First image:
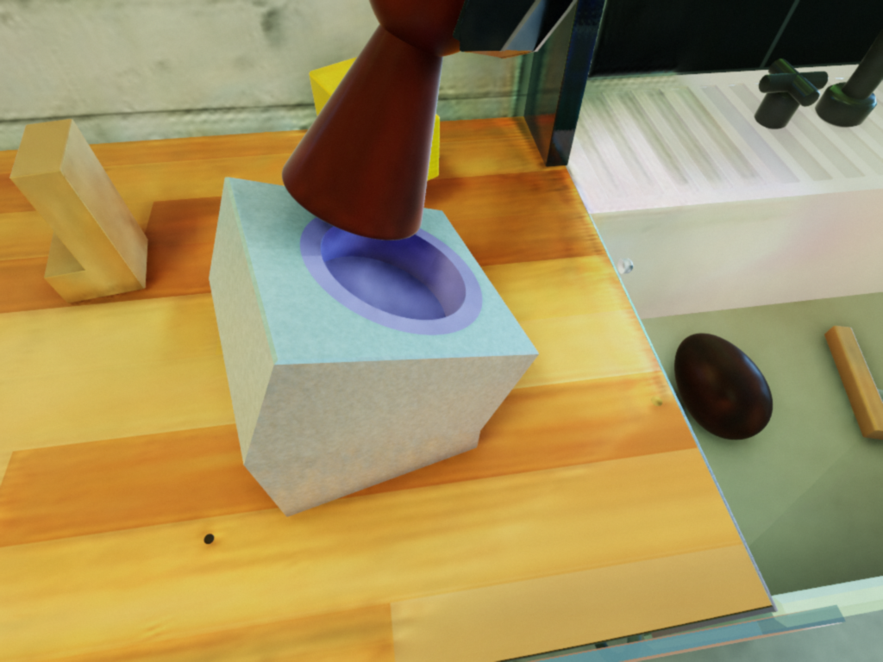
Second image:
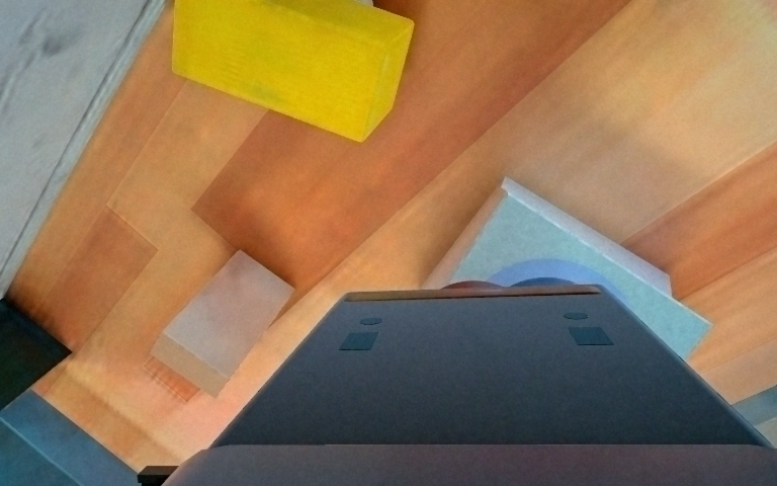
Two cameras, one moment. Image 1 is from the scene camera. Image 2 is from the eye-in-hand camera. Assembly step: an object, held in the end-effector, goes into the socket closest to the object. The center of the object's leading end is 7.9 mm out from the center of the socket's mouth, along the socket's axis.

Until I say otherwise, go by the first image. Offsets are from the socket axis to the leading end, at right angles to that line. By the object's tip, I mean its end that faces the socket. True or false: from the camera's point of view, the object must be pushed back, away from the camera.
False
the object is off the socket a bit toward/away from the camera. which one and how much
away, 10.4 mm
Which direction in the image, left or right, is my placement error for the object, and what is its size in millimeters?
Left, 17.1 mm
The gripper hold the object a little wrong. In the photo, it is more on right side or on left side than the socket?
Left side
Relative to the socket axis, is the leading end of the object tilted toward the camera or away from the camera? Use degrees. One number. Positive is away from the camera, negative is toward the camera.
-2
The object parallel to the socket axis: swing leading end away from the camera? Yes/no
Yes
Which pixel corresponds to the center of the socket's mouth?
[396, 266]
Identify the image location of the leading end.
[353, 199]
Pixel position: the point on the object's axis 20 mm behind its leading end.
[379, 129]
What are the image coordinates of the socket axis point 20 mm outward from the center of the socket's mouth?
[424, 203]
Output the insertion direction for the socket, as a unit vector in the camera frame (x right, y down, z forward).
[-0.40, 0.70, 0.60]
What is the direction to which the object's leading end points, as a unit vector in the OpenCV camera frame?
[-0.41, 0.72, 0.56]
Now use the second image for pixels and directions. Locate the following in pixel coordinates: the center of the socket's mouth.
[545, 349]
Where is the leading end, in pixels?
[474, 350]
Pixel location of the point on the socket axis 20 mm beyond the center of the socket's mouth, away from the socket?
[555, 372]
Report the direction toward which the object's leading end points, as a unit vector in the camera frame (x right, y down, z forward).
[0.13, -0.07, 0.99]
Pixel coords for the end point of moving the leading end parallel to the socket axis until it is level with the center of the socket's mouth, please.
[474, 342]
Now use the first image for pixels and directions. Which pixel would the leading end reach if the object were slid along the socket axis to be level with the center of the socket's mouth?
[345, 223]
